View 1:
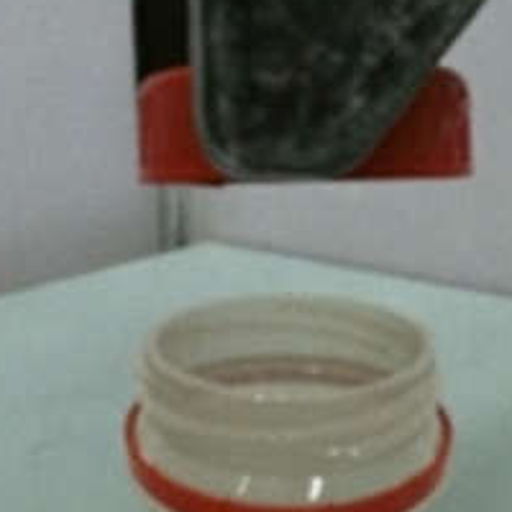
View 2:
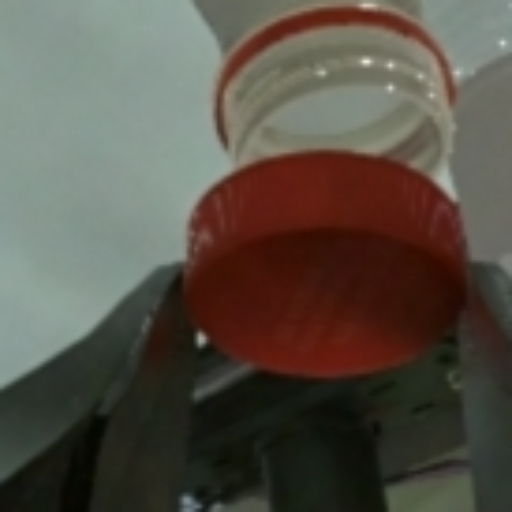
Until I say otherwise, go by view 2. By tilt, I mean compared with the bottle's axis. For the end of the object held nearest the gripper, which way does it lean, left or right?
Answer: left

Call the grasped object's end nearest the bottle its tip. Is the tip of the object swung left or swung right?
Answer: It's swung right.

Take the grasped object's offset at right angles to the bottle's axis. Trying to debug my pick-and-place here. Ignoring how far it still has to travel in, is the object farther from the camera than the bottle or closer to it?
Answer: Closer

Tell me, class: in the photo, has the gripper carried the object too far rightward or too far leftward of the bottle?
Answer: It has carried it too far leftward.
